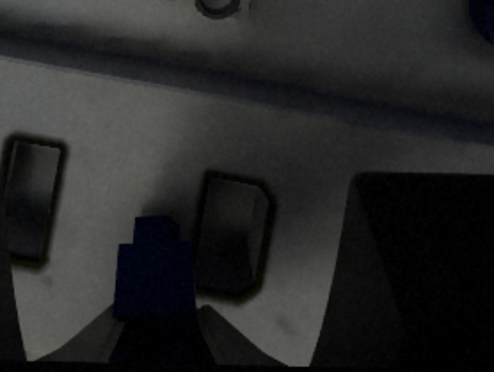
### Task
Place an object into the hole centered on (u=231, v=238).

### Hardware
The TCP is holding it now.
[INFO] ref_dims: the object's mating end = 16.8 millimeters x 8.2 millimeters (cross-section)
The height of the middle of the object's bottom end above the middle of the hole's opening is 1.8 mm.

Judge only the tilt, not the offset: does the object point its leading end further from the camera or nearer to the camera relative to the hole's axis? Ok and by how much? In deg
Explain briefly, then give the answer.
If it were straight, the object would be seen about 34° from end-on
It's seen about 35° from end-on
Its tail end leans 35 - 34 = 1° further from the camera, so its leading end points nearer to the camera
Answer: nearer, 1°
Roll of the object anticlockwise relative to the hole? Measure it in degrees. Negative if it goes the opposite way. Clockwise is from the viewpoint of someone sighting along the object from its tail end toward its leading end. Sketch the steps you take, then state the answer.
Across its leading end, its midline runs from [137, 264] to [182, 261]
Matched to the hole, that would run from [137, 259] to [182, 266]
So it's rolled about 14° anticlockwise
Answer: 14
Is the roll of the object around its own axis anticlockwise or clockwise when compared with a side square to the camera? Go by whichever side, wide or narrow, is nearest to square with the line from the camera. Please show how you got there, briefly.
Across its leading end, its midline runs from [137, 264] to [182, 261]
Square to the camera, that would run from [137, 262] to [182, 263]
So it's rolled about 4° anticlockwise
Answer: anticlockwise
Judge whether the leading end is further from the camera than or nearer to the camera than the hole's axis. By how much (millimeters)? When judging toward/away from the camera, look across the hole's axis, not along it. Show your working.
Leading end at [159, 262], hole at [231, 238]
Gap along the axis ≈ 1.8 mm
Pushed straight in, it lands at [159, 255]
Its miss has a component of 11.5 px further from the camera
Scale that way ≈ 5.7 px/mm
Offset = 11.5 / 5.7 = 2.0 mm
Answer: further, 2.0 mm
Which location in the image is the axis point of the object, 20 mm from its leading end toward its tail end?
[158, 356]
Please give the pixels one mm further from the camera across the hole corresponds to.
5.7
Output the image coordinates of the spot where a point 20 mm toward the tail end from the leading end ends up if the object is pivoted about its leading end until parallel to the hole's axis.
[159, 354]
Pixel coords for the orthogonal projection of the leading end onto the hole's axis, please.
[232, 245]
